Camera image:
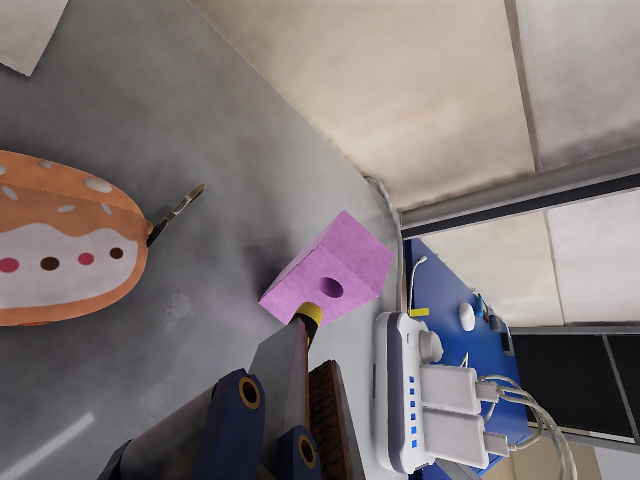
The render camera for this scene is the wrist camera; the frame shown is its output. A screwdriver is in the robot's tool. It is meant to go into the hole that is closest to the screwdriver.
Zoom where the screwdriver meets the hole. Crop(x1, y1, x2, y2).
crop(270, 240, 370, 340)
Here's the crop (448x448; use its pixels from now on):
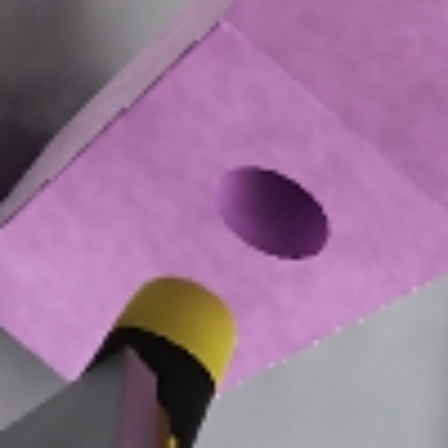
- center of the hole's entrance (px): (270, 214)
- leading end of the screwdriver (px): (196, 296)
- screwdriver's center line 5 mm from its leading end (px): (177, 332)
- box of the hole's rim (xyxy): [213, 166, 329, 259]
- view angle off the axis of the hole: 51.8°
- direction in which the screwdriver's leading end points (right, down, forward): [0.41, -0.66, 0.63]
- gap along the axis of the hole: 14 mm
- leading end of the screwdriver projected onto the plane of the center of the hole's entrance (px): (245, 212)
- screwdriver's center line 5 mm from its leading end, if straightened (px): (177, 329)
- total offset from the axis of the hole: 4 mm
